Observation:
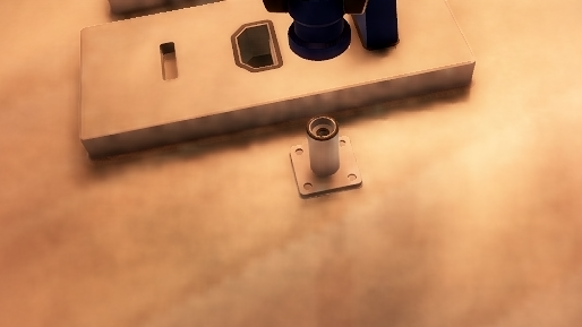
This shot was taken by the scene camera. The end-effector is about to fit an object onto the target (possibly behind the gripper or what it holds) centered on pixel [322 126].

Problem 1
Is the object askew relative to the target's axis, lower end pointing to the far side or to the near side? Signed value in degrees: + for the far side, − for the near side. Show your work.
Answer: If it were straight, the object would be seen about 50° from end-on
It's seen about 54° from end-on
Its upper end leans 54 - 50 = 4° to the far side, so its lower end points to the near side
Answer: -4
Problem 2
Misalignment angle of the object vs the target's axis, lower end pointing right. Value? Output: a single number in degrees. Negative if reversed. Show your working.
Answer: Lower end at (319, 42)
10 mm back along its center line: (317, 2)
If it were straight, that would be at (317, 4)
The difference has a component of 0.5 px right
At about 4.64 px/mm, that's 0.5 / 4.64 = 0.1 mm
Its upper end leans asin(0.1 / 10) = 1° that way, so its lower end points left
Answer: -1
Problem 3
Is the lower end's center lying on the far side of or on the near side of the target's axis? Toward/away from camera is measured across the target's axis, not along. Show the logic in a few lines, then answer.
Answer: Lower end at (319, 42), target at (322, 126)
Gap along the axis ≈ 20.0 mm
Pushed straight on, it lands at (323, 104)
Its miss has a component of 22.6 px to the far side
Scale that way ≈ 2.89 px/mm
Offset = 22.6 / 2.89 = 7.8 mm
Answer: Far side
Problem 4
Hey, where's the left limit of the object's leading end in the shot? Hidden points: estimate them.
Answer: (288, 44)
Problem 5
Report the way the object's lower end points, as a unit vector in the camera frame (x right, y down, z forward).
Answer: [0.06, 0.56, 0.83]
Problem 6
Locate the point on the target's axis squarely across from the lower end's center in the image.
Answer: (318, 66)
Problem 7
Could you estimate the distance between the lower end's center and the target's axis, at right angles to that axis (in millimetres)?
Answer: 7.8
